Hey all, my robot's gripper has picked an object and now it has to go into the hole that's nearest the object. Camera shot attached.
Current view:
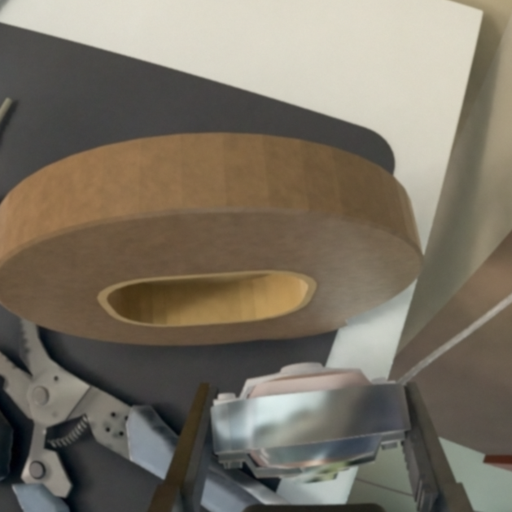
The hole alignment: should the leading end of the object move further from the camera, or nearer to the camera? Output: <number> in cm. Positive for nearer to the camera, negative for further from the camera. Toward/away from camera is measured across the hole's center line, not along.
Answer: 0.5
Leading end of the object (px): x=301, y=366
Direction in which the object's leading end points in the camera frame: [-0.12, -0.86, 0.50]
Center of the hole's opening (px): x=208, y=303
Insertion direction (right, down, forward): [-0.13, -0.88, 0.46]
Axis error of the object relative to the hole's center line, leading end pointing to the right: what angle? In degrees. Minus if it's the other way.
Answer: 1
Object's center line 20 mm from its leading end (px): x=308, y=426
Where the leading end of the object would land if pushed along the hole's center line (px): x=292, y=299
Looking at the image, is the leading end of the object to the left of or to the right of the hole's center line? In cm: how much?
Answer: 2.8 cm right
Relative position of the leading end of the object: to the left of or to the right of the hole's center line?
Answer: Right
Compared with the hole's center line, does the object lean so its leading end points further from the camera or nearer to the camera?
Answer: Further
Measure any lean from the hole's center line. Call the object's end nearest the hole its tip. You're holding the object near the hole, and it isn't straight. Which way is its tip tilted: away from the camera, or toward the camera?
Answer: away
